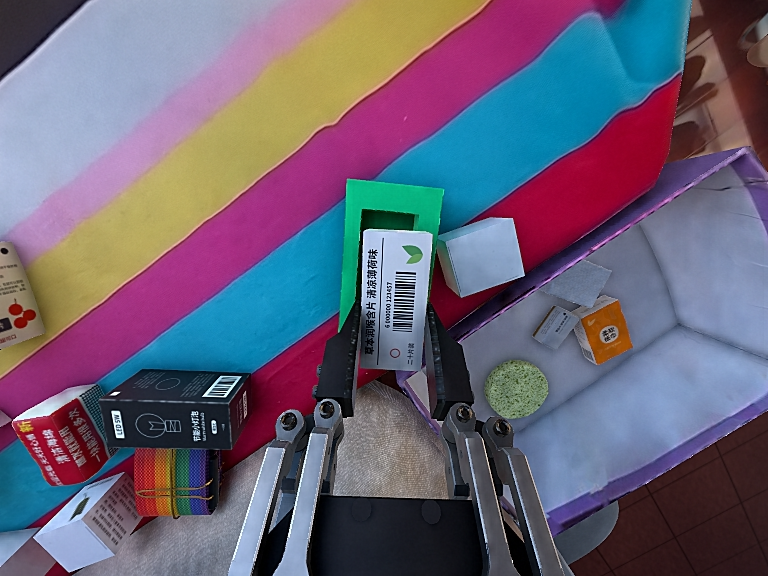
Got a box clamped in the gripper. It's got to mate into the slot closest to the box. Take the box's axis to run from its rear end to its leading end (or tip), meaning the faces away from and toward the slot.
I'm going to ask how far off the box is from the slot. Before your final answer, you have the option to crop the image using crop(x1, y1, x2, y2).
crop(240, 130, 540, 430)
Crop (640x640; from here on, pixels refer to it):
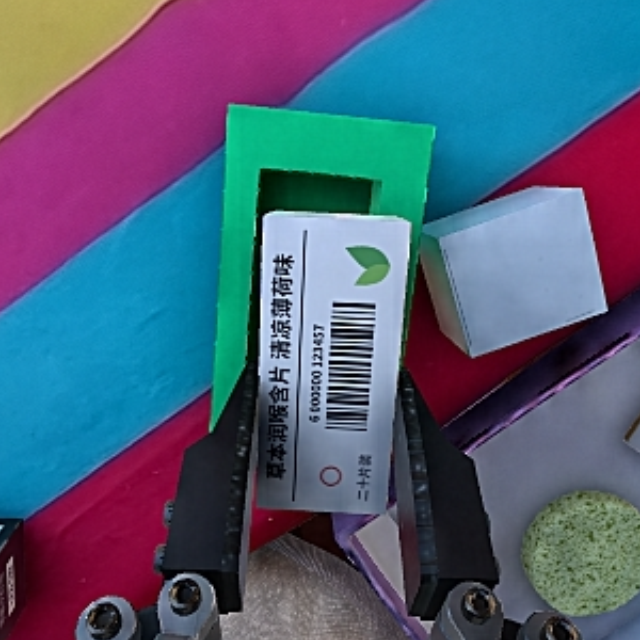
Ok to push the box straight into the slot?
Not yet. Swing the box's rear end 5° to the right, pivoting on its leading end. Turn it 3° clockwise, as seen from its rear end. Move the box 4.8 mm to the left and 9.9 mm toward the top of the picture. Then push it straight in.
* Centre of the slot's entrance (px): (308, 305)
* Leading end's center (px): (328, 346)
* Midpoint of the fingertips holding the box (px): (326, 368)
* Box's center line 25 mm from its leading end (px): (328, 373)
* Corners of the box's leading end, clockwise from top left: (272, 210), (397, 215), (378, 469), (265, 463)
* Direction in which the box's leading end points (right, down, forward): [0.03, -0.24, 0.97]
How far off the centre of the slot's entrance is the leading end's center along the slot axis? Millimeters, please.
Hard to tell when looking along the axis: about 0 to 13 mm. A side view would settle it.
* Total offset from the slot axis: 11.0 mm
